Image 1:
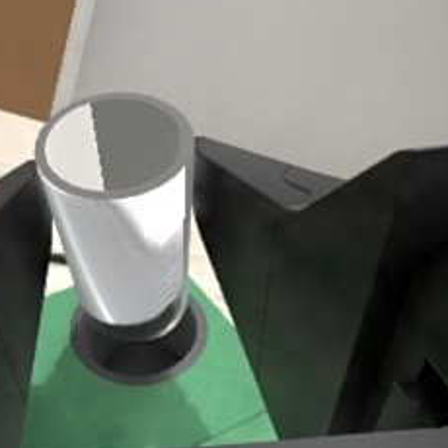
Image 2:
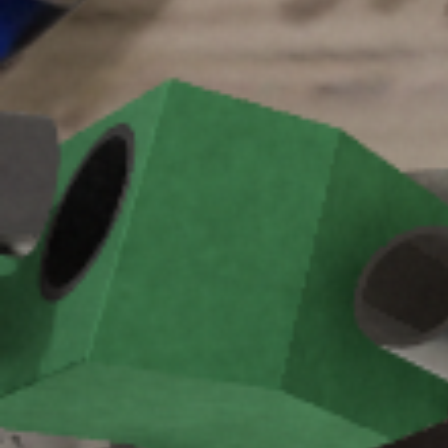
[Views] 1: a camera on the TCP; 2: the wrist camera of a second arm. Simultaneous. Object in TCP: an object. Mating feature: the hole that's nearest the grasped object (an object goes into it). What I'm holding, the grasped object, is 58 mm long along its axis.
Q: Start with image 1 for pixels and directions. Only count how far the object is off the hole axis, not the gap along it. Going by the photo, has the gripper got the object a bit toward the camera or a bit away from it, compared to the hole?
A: A bit away from the camera, 3 mm.
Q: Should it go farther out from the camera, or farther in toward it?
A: Farther in toward the camera, 3 mm.
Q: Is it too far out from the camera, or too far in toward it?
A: Too far out from the camera, 3 mm.
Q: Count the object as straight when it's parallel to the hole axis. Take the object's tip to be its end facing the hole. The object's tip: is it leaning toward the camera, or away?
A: away
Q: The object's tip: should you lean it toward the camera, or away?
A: toward
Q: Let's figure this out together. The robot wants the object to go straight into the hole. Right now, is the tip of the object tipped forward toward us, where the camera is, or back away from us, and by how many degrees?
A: Back away from us, 11 degrees.
